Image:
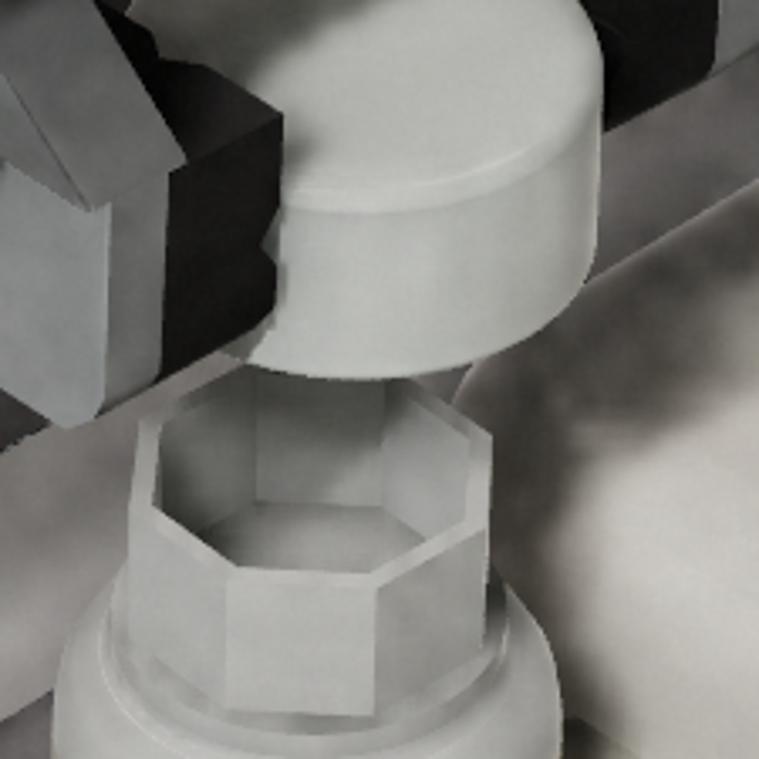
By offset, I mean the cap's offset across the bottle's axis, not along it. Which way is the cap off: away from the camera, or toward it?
toward

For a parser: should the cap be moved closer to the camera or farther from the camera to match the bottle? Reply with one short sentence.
It should be moved farther from the camera.

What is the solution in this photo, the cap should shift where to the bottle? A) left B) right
A
